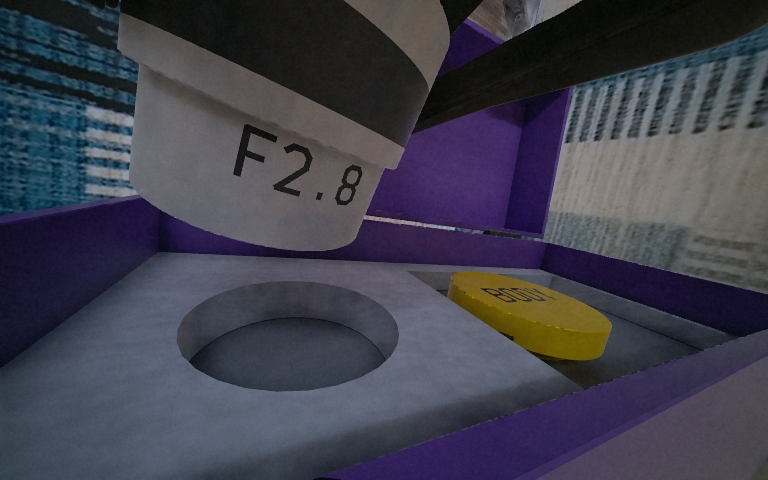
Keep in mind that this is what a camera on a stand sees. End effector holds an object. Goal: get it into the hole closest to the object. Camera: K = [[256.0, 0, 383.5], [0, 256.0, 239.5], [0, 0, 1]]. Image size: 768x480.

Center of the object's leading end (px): (265, 201)
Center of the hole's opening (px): (302, 316)
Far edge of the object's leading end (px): (277, 180)
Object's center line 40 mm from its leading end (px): (315, 22)
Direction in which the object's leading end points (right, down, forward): [-0.40, 0.86, 0.31]
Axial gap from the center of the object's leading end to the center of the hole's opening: 32.2 mm
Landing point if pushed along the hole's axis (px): (254, 318)
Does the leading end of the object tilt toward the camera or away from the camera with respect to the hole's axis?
Away
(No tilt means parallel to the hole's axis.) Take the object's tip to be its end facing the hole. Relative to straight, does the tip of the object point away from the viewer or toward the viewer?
away
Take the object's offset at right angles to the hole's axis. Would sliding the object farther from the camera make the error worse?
No
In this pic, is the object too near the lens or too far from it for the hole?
Too near
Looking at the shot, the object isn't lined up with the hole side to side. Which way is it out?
Left
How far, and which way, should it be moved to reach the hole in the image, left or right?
12.7 mm right
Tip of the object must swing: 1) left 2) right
2
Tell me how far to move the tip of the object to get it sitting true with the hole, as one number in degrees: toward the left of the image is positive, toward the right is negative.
-10°
